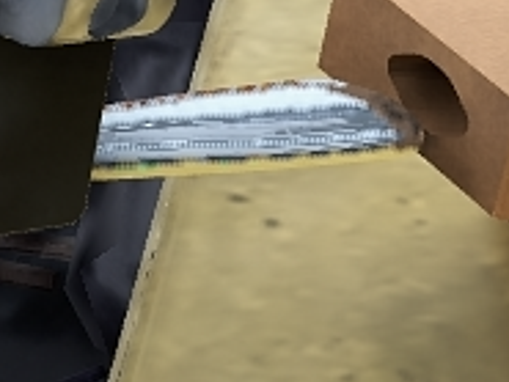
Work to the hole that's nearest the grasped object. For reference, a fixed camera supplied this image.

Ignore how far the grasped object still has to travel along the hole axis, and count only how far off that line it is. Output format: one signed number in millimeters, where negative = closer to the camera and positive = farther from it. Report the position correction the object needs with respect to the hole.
-1.2
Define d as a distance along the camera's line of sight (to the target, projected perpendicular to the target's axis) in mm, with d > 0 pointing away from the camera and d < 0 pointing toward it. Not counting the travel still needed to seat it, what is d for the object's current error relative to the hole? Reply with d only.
1.2
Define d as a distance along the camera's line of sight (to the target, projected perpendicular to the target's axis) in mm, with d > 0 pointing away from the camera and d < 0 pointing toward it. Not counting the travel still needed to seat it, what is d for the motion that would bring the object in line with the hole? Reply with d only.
-1.2
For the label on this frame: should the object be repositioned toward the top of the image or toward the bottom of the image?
Top
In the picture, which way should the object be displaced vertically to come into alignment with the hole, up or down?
Up
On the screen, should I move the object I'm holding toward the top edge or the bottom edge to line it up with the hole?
top
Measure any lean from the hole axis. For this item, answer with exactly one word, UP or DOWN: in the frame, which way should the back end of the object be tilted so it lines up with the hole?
UP
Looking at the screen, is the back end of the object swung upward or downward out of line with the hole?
downward
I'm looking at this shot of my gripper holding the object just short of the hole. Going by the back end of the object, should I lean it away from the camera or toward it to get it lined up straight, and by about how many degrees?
Away from the camera, 12°
